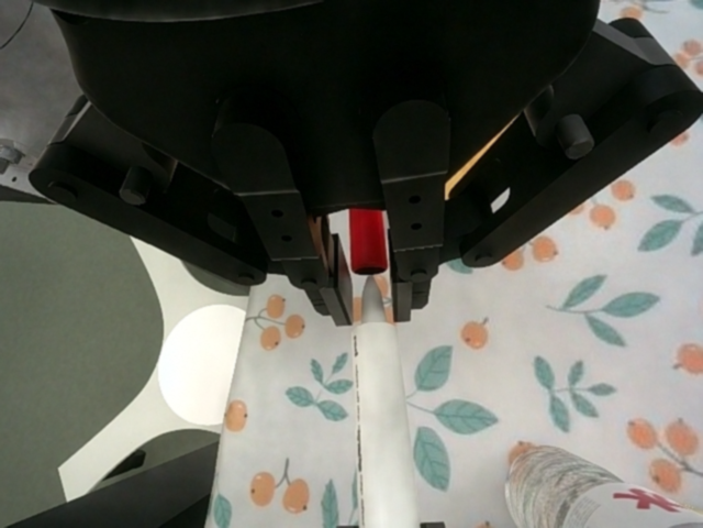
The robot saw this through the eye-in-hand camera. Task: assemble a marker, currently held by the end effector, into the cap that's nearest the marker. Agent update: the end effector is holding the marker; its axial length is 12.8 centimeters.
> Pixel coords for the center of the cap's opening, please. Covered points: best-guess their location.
(369, 271)
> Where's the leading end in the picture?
(370, 277)
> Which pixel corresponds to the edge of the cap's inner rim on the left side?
(354, 272)
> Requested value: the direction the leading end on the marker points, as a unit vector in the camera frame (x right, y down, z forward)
[-0.03, -0.79, 0.61]
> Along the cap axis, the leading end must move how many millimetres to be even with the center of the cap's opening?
3 mm
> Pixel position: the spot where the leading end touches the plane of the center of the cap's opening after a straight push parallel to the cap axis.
(369, 270)
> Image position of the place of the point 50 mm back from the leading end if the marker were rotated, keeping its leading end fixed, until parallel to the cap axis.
(379, 401)
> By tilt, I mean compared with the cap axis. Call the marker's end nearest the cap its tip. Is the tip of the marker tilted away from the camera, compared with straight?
Yes
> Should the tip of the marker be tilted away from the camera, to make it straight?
No
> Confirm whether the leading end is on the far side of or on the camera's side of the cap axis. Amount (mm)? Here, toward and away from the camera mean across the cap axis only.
0 mm
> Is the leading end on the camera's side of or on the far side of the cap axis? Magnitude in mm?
0 mm
